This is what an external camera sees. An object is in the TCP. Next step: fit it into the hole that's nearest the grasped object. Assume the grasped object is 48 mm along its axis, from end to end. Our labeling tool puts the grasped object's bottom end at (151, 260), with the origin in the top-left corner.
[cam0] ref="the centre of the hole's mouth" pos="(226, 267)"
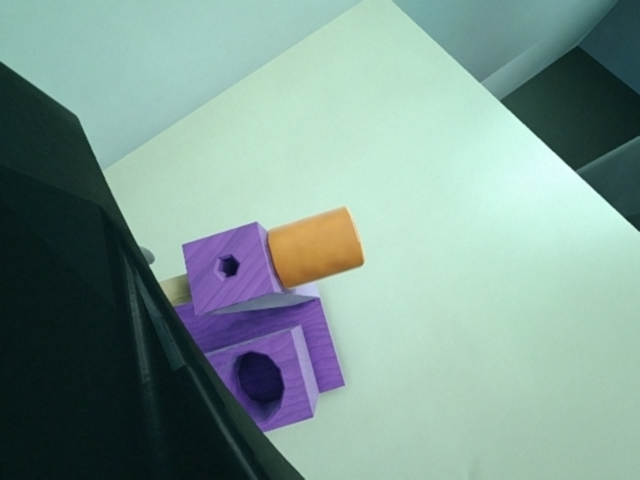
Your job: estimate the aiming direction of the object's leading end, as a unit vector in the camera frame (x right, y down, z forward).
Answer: [0.11, 0.28, 0.95]

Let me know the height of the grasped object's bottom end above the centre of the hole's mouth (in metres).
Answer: 0.0204 m

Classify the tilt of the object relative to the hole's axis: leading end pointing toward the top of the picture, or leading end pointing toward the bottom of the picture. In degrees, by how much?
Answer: Can't tell exactly from this view: somewhere between 4.0 degrees up and 36.0 degrees down. A closer look or another angle would help.

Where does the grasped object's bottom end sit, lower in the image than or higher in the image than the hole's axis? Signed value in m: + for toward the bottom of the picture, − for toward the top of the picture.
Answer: 0.0026

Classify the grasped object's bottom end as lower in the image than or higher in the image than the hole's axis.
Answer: lower

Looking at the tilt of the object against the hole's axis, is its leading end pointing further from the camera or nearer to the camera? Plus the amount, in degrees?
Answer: Unclear from this view: probably between 34.0 degrees nearer and 6.0 degrees further. A closer look or another angle would help.

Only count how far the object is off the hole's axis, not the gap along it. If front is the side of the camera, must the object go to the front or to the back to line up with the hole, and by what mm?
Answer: To the front, 8.1 mm.

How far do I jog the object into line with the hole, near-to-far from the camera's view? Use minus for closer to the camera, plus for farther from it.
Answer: -8.1 mm
